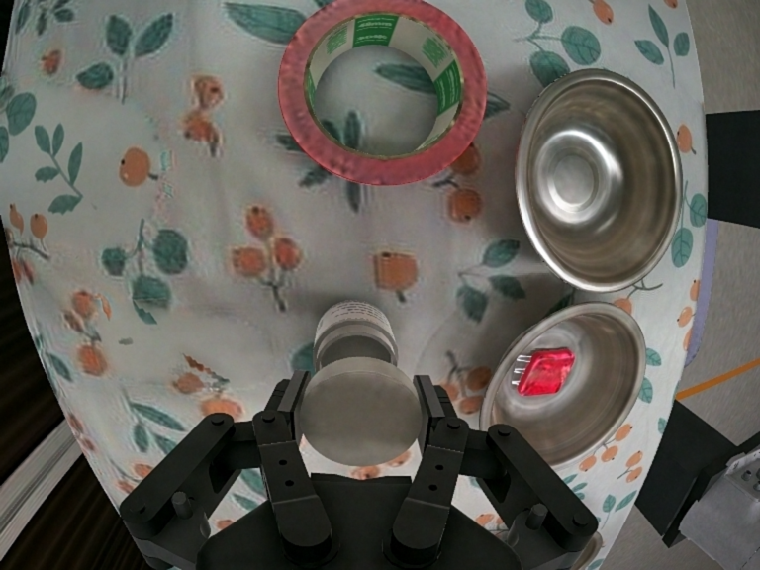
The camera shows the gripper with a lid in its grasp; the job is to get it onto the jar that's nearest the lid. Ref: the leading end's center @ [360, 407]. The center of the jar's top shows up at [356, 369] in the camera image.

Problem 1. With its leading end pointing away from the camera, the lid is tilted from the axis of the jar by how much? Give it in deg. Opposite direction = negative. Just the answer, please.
-1.3
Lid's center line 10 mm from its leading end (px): [360, 421]
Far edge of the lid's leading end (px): [364, 450]
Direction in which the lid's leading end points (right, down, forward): [-0.04, -0.28, 0.96]
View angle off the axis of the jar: 28.0 deg
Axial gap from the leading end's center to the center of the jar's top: 35.5 mm
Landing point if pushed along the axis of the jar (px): [357, 370]
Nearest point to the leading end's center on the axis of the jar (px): [359, 406]
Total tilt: 3.4 deg
